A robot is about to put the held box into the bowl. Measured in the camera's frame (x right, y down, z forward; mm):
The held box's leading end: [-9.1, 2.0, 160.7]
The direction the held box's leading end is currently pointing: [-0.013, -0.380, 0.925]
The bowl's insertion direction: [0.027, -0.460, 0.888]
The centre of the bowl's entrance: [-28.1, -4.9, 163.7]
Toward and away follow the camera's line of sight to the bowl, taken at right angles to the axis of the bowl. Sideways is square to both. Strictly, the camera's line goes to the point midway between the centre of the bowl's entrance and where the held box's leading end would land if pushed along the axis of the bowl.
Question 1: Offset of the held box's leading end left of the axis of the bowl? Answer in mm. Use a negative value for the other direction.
-19.7
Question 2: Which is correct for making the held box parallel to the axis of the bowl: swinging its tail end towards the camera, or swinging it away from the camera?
away
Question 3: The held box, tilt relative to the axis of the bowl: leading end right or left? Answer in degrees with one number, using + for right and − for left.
-0.7
